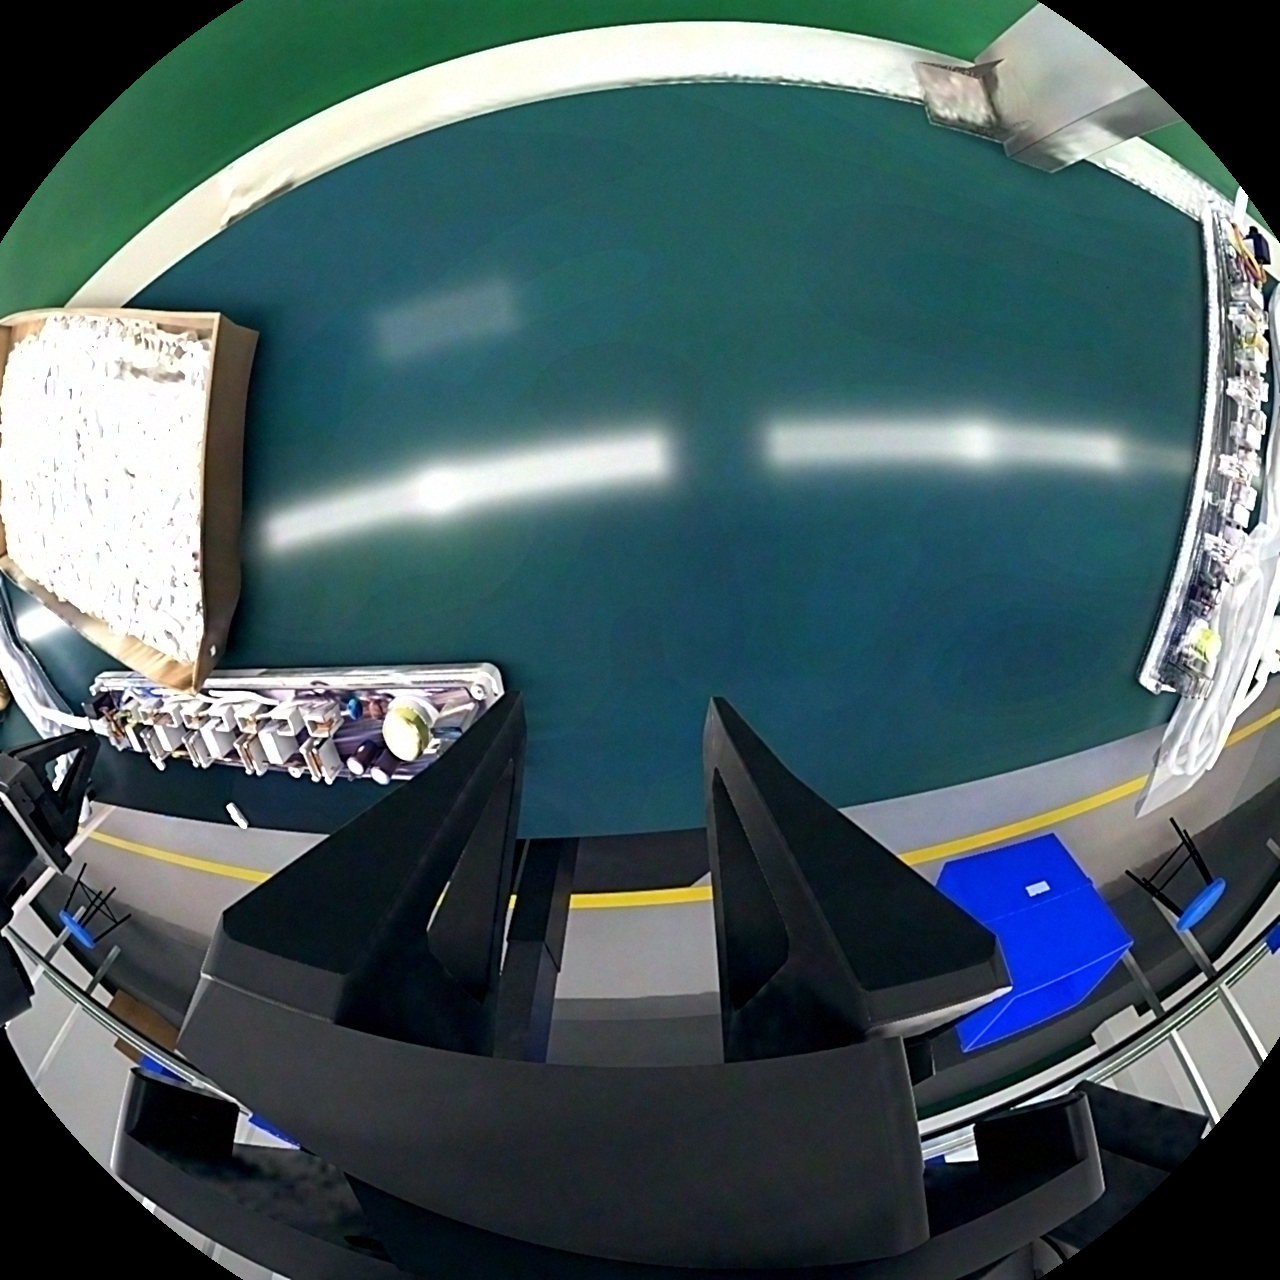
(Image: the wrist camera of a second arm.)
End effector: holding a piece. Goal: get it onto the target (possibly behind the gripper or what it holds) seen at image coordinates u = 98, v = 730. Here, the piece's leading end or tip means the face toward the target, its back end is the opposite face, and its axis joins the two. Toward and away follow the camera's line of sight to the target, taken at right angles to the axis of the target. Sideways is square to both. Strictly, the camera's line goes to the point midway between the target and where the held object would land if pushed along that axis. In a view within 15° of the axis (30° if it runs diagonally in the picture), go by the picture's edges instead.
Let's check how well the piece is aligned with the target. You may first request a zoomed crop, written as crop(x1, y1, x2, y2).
crop(40, 680, 140, 780)
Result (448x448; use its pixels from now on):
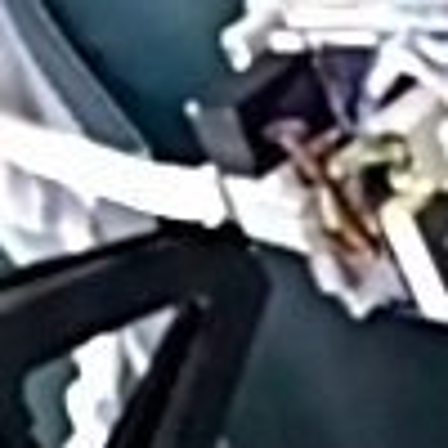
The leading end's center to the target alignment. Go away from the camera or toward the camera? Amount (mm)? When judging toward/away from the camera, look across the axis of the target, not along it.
Hard to tell from this view: probably between 6.0 mm toward and 4.0 mm away. I'd look again from closer, or from another side.
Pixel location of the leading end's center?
(234, 221)
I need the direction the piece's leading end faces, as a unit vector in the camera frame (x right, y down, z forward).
[0.02, -0.38, 0.92]
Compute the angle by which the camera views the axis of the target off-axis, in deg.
68°
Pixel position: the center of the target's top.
(264, 226)
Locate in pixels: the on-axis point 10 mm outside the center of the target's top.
(226, 257)
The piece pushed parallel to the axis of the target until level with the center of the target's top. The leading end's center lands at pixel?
(251, 207)
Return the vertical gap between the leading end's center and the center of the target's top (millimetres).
4.5 mm
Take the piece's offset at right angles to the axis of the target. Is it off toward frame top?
Yes
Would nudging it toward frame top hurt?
Yes
